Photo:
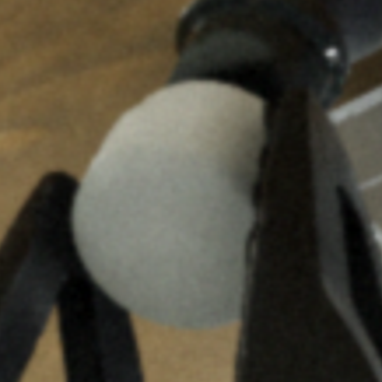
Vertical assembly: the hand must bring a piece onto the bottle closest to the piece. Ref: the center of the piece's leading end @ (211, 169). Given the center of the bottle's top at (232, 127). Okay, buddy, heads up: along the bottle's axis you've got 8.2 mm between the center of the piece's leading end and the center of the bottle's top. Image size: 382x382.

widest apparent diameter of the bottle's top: 156 px
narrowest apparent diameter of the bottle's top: 98 px
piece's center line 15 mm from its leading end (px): (186, 221)
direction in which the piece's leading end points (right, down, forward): [0.28, -0.48, 0.83]
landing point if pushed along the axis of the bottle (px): (227, 129)

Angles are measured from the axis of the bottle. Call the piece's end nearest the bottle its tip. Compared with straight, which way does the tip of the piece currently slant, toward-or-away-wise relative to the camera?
Away from the camera

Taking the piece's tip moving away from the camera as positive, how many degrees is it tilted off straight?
23°

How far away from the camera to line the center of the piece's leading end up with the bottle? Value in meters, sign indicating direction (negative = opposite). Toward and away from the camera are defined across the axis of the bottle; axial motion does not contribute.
-0.0008

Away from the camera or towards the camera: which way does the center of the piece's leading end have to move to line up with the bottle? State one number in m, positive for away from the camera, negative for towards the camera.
-0.0008
